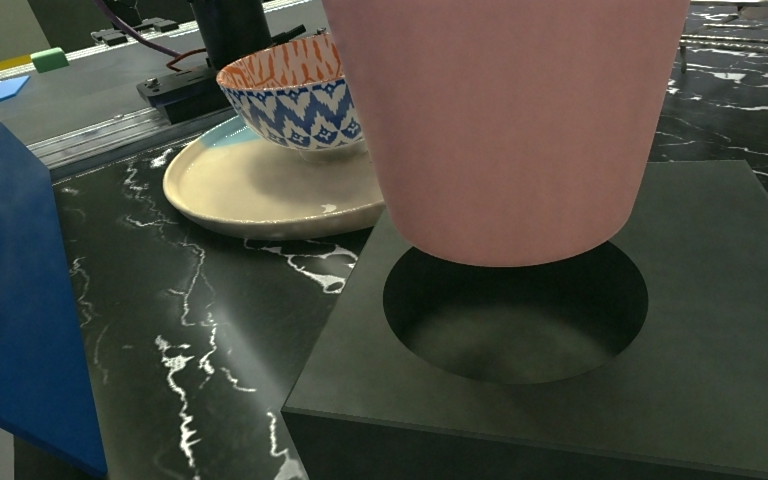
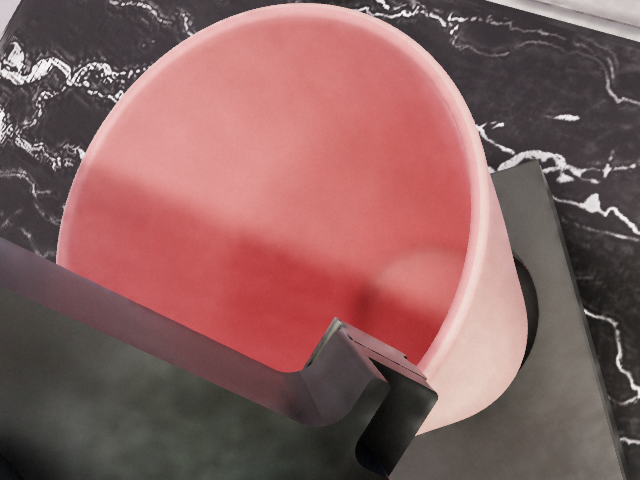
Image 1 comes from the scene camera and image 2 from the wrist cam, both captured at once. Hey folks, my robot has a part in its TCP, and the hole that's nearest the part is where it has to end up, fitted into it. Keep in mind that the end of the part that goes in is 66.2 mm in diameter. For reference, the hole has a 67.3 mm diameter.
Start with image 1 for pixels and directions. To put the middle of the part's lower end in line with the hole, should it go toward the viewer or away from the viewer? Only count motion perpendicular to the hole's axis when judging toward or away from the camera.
toward
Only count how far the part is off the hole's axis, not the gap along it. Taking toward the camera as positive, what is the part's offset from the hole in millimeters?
-9.7 mm
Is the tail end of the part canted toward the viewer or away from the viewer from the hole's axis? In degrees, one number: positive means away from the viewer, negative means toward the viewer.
0
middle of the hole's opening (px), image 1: x=507, y=283
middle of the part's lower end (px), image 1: x=504, y=199
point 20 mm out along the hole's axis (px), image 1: x=504, y=219
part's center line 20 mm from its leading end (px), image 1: x=501, y=126
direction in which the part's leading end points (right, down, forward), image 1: [0.16, 0.82, 0.54]
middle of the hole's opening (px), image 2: x=443, y=312
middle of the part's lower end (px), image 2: x=435, y=329
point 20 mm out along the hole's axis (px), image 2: x=427, y=302
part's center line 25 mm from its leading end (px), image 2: x=413, y=317
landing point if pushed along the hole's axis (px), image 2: x=450, y=338
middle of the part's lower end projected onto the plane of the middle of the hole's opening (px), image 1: x=506, y=261
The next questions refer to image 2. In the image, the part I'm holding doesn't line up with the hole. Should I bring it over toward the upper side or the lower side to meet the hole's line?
upper
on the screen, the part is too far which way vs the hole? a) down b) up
a
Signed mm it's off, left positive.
-2.3 mm
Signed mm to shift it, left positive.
2.3 mm
